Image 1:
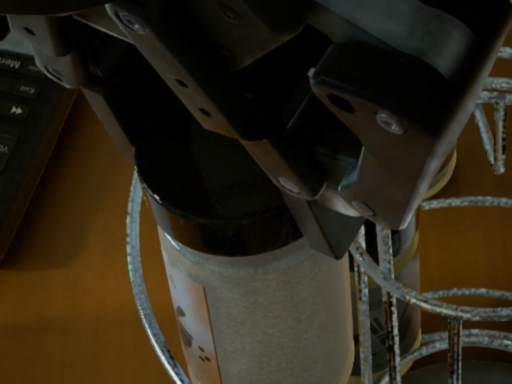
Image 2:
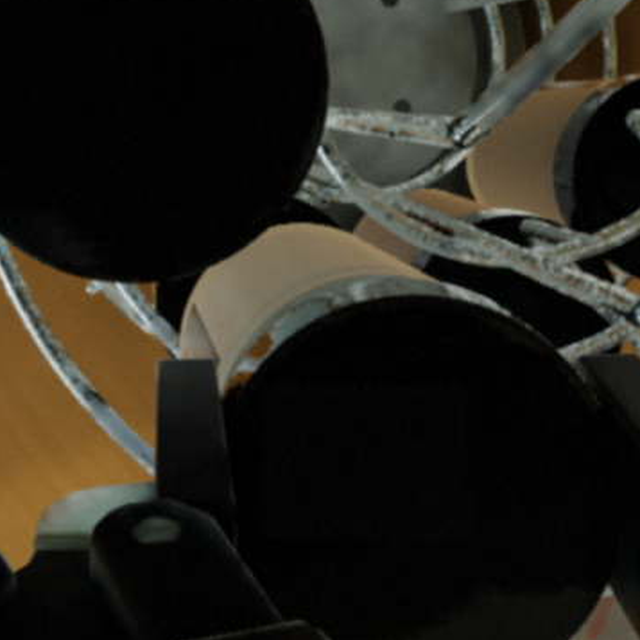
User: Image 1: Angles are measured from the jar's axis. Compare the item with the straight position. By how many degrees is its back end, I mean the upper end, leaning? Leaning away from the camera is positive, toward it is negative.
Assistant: +2°
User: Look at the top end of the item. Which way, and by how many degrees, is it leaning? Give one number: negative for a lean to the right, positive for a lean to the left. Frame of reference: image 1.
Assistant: +3°
